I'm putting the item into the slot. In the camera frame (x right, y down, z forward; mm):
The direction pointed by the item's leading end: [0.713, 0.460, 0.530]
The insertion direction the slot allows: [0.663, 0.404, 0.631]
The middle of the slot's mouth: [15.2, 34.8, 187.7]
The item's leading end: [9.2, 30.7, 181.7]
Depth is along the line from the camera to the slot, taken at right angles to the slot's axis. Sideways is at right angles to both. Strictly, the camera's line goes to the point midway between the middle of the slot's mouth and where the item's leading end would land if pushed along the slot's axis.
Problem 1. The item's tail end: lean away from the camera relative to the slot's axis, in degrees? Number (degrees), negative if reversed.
7
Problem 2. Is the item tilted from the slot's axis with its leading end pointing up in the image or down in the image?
Down
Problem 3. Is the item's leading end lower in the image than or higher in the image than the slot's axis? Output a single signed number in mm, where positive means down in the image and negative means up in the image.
-0.4
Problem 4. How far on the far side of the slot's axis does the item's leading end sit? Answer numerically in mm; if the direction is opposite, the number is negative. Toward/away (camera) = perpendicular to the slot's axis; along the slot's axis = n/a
-0.2
